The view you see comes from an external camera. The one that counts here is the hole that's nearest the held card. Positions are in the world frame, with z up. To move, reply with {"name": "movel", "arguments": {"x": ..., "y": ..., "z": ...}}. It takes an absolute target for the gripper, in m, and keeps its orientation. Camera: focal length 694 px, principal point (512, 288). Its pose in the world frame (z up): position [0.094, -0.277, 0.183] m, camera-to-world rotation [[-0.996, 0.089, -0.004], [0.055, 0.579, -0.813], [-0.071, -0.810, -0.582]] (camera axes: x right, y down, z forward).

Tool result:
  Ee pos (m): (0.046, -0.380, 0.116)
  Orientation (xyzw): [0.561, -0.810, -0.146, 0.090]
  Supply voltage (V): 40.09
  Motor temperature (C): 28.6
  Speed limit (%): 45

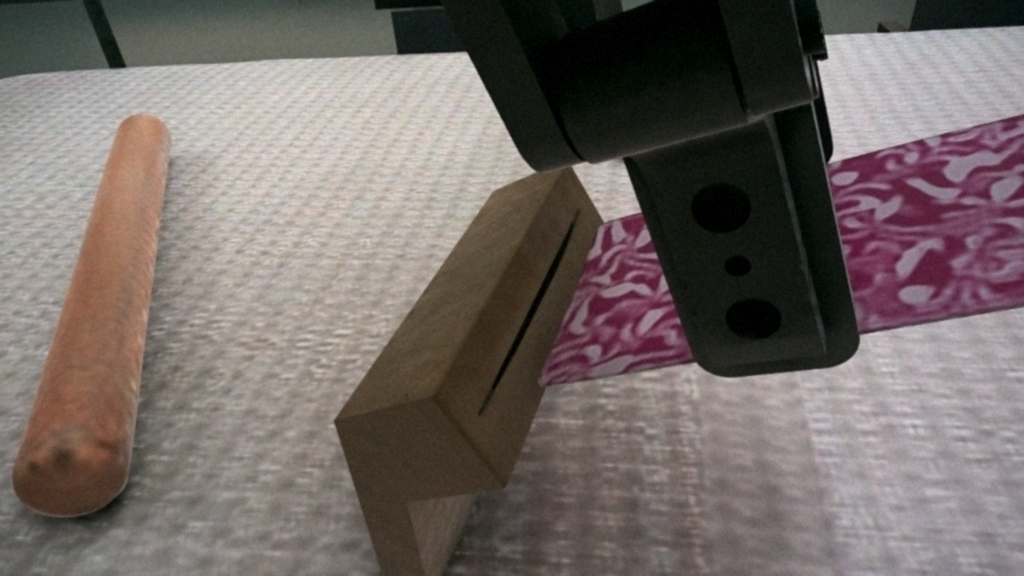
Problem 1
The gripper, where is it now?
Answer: (0.046, -0.380, 0.116)
